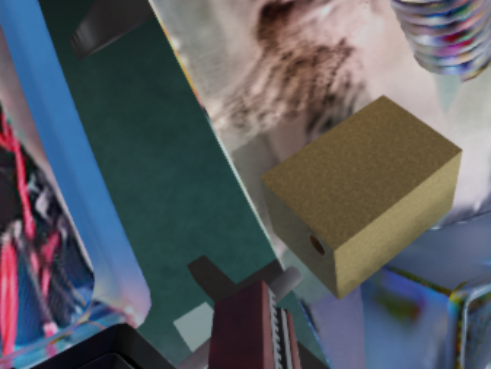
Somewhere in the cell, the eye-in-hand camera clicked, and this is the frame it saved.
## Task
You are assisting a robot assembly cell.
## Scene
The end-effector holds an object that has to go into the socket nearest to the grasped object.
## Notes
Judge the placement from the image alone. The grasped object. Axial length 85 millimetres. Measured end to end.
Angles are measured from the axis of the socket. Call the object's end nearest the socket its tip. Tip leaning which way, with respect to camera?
Toward the camera.

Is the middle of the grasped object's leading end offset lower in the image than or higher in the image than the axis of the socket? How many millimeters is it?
3.2 mm lower

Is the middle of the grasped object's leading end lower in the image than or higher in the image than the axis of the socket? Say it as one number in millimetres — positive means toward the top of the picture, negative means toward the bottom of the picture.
-3.2

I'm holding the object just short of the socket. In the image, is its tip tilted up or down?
Up

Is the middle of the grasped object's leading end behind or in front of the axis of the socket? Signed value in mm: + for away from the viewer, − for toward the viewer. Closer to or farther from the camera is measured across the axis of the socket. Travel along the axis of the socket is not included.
+3.6
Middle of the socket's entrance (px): [317, 245]
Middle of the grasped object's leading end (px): [299, 270]
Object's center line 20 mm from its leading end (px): [255, 309]
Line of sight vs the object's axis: 84°
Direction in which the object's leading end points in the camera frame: [0.74, -0.66, 0.14]
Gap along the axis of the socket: 9.3 mm
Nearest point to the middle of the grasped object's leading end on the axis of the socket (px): [295, 261]
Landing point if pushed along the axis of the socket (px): [320, 254]
